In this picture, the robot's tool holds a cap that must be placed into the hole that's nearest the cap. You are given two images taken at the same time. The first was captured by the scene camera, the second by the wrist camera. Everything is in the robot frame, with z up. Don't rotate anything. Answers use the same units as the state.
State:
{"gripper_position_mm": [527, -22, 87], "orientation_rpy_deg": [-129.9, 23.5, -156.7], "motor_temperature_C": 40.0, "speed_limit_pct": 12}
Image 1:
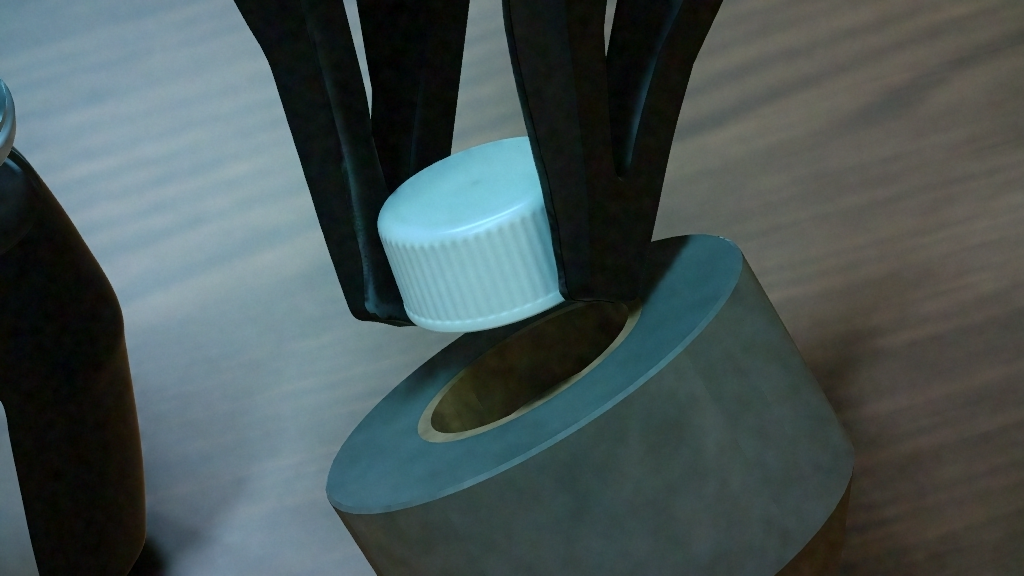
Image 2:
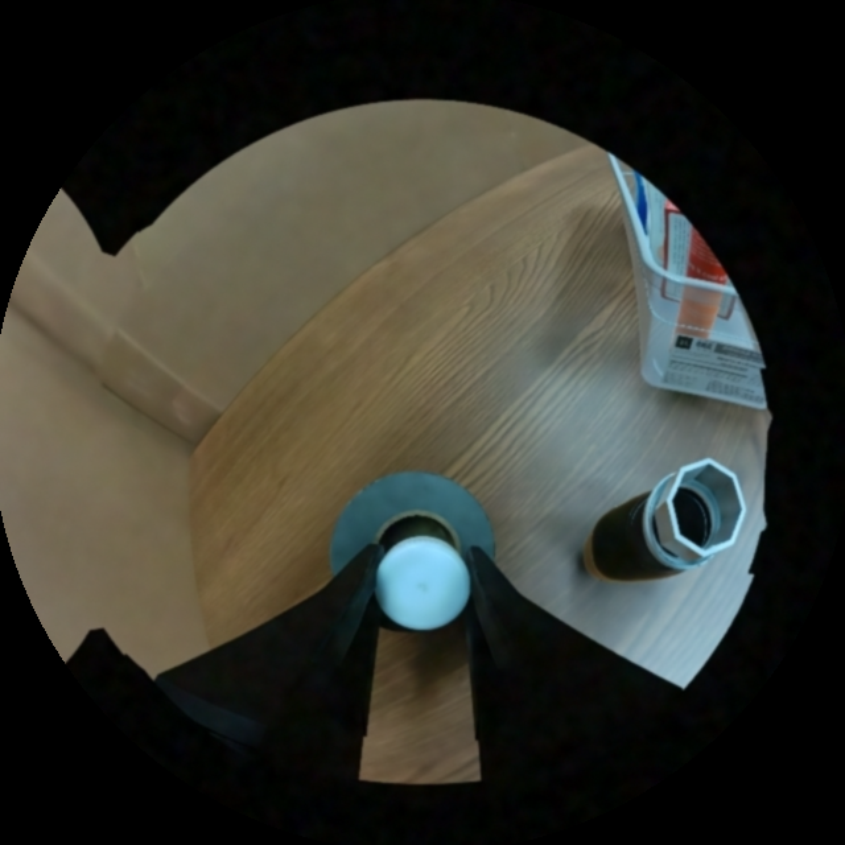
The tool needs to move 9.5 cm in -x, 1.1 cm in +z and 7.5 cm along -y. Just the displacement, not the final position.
[-95, -75, 11]
